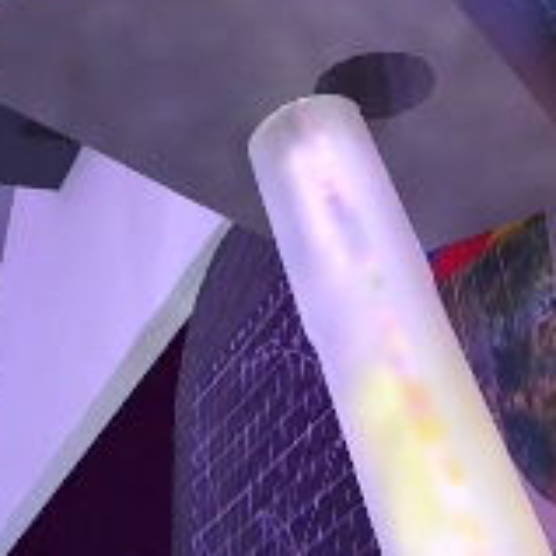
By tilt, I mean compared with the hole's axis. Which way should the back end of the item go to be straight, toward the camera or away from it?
Away from the camera, by 2.1°.
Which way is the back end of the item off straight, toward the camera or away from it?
Toward the camera, by 2.1°.
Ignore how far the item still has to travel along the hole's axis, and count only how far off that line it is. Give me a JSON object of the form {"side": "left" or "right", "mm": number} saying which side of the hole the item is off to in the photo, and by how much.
{"side": "left", "mm": 9.2}
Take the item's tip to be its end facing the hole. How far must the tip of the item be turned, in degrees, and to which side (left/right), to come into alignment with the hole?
14.6 degrees, right
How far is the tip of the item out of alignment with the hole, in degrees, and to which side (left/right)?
14.6 degrees, left
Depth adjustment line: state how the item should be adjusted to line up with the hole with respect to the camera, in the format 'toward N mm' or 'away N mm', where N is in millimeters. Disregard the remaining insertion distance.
toward 2.8 mm
